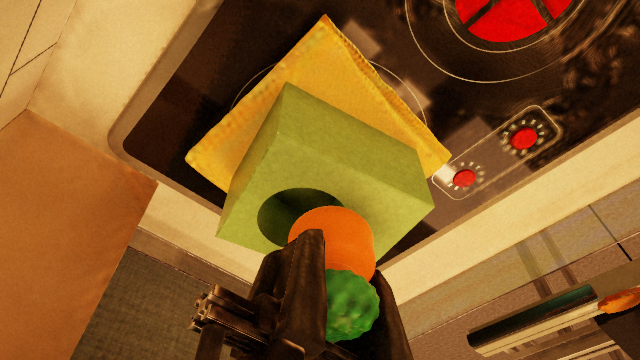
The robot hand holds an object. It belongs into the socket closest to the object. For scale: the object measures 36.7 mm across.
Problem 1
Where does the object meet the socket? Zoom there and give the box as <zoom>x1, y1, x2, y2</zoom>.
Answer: <zoom>140, 80, 420, 360</zoom>
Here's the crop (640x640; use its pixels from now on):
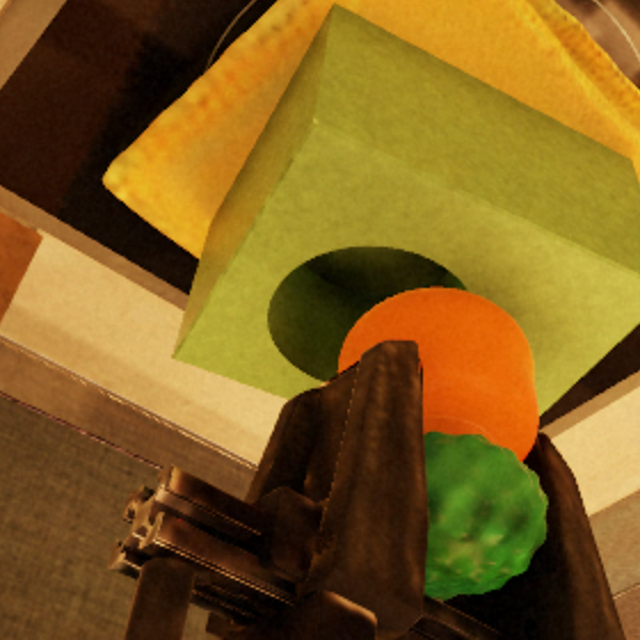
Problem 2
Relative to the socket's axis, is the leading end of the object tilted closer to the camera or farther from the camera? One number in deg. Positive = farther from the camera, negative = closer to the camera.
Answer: 1
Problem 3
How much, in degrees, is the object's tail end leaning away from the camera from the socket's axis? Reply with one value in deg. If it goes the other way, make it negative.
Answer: -1
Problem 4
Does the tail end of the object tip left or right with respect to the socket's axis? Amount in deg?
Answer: 0 degrees
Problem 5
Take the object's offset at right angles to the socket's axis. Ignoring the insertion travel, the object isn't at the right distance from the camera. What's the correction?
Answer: Bring it closer to the camera.
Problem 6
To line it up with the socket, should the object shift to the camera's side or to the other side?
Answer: the camera's side
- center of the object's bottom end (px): (435, 347)
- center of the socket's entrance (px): (372, 325)
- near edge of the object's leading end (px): (438, 282)
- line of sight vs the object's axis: 47 degrees
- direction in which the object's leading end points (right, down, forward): [0.00, -0.63, 0.78]
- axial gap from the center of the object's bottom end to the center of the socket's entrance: 1.0 mm
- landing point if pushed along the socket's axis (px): (435, 343)
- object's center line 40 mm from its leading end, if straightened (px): (438, 533)
